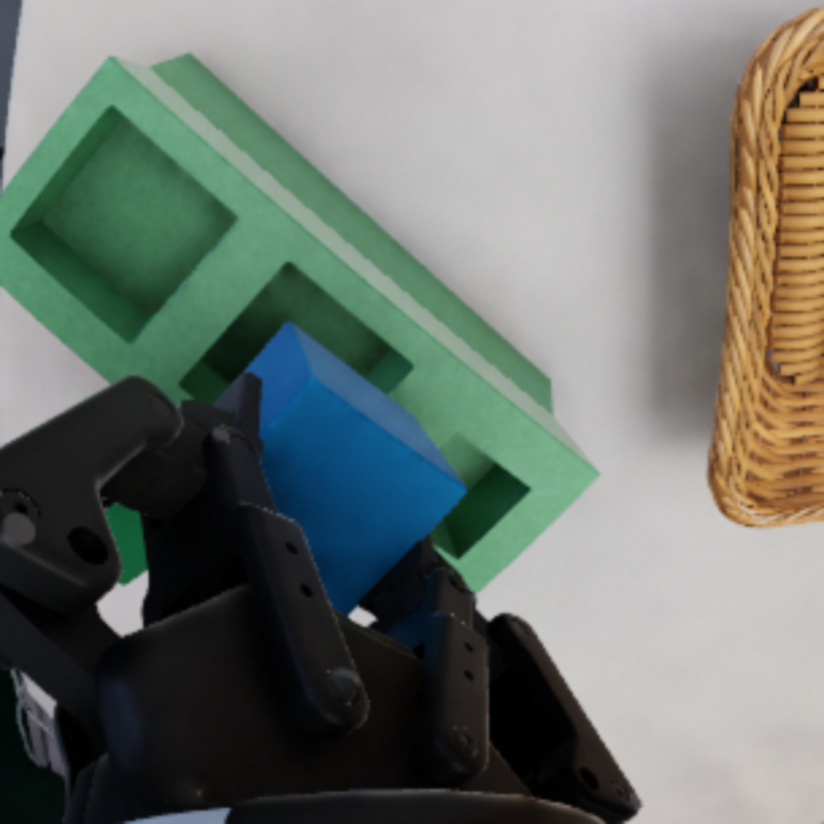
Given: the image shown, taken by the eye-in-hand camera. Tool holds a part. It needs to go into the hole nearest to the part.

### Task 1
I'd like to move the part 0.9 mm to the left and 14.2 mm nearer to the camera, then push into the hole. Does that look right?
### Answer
No. Swing the part's rear end 7° to the left, pivoting on its leading end. Then make that move, and push it straight in.
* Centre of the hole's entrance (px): [295, 377]
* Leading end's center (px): [297, 433]
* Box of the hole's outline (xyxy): [176, 259, 416, 482]
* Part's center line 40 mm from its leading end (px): [317, 499]
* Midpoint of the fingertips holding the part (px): [308, 450]
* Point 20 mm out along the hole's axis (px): [294, 403]
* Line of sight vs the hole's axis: 21°
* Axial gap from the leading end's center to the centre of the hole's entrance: 9.2 mm
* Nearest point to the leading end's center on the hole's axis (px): [295, 388]
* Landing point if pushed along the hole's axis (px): [297, 420]
